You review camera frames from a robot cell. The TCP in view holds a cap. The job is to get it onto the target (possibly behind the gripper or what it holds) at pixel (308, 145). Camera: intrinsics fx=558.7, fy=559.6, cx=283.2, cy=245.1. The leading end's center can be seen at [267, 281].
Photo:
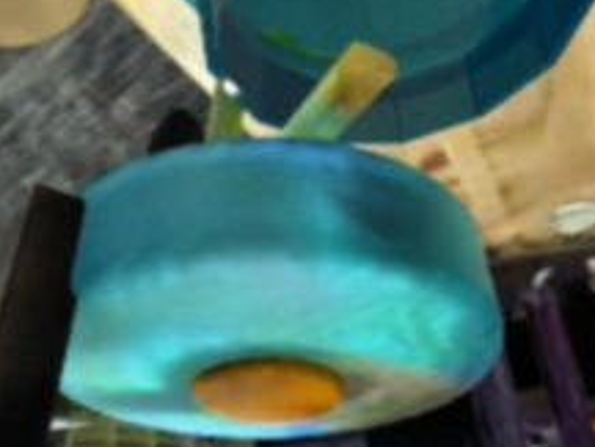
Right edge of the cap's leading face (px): [475, 271]
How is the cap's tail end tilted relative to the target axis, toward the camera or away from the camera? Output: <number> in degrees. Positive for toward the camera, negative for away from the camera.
8
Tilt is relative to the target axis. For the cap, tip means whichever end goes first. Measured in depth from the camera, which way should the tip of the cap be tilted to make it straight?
Toward the camera
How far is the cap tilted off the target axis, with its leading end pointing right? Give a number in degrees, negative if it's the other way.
0
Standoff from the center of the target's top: 28.6 mm
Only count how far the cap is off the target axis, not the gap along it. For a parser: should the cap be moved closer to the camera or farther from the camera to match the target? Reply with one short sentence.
It should be moved farther from the camera.
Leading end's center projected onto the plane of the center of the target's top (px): [263, 141]
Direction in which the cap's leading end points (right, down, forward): [-0.03, -0.83, 0.56]
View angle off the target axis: 54 degrees
